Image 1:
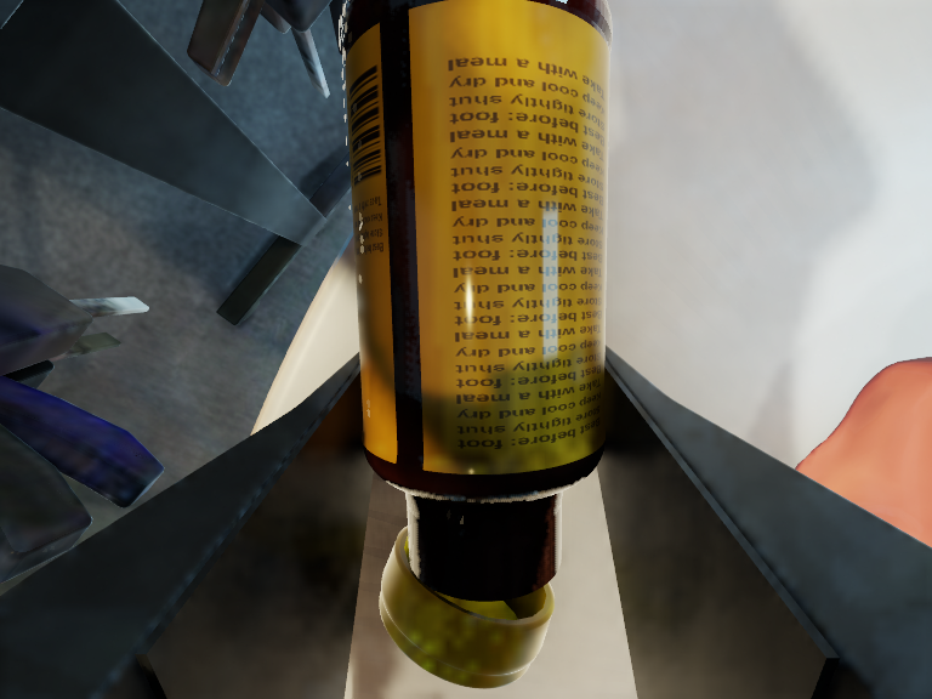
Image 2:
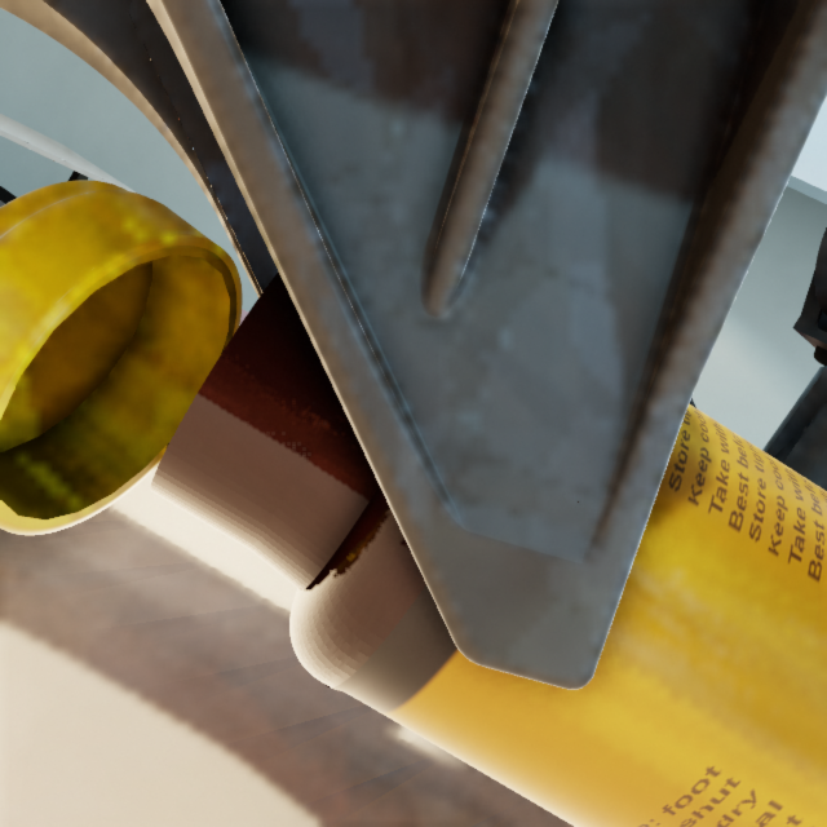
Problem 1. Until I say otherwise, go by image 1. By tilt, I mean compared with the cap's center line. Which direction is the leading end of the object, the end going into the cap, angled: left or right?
right
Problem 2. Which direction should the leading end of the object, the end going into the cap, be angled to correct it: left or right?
left
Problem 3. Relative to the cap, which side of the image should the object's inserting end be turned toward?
Left
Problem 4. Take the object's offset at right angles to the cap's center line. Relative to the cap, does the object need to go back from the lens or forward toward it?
Back from the lens, 9 mm.
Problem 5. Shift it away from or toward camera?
Away
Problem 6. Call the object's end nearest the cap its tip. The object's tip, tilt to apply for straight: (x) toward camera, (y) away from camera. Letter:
x
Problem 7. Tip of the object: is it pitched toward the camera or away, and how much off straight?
Away, 8.0°
